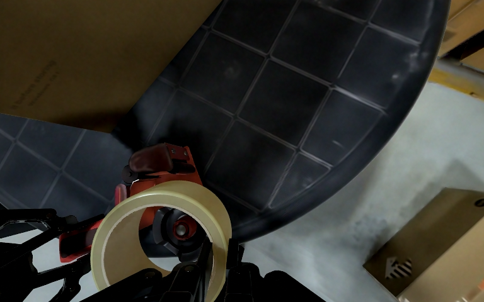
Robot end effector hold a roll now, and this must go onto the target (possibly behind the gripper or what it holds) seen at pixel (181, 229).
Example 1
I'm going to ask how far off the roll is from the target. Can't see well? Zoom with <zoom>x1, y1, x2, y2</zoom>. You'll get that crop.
<zoom>110, 152, 260, 302</zoom>
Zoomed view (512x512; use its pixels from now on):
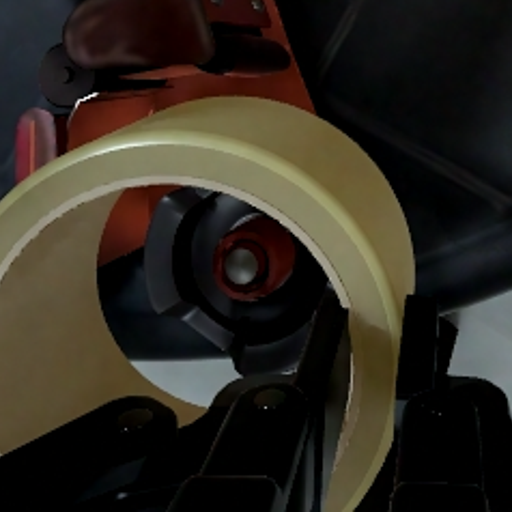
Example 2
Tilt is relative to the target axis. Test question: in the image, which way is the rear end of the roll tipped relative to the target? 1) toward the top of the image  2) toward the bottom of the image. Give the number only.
2
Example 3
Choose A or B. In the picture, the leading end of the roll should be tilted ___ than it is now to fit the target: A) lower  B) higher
A
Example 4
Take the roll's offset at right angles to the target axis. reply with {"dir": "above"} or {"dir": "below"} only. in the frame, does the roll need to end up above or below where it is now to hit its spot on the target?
{"dir": "below"}
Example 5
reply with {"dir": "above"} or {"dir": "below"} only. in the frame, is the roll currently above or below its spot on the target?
{"dir": "above"}
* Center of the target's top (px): [244, 265]
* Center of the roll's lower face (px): [236, 272]
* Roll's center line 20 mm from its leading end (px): [212, 306]
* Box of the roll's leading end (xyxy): [57, 95, 414, 448]
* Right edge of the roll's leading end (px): [414, 269]
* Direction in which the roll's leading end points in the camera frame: [-0.01, -0.01, 1.00]
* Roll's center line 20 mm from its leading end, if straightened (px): [202, 297]
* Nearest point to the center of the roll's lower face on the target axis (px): [198, 299]
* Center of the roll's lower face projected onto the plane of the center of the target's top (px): [277, 242]
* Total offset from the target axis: 13 mm
